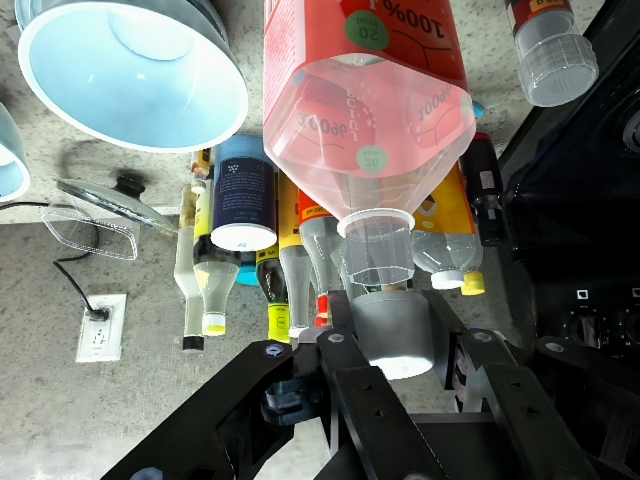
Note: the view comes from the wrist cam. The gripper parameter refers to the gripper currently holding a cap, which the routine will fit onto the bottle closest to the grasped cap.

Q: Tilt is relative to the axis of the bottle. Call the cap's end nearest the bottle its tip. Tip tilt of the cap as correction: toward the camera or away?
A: As correction, the tip should be tilted 11° toward the camera.
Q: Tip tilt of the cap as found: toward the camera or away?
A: As found, the tip is tilted 11° away from the camera.
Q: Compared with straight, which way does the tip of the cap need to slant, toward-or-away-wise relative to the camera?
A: Toward the camera
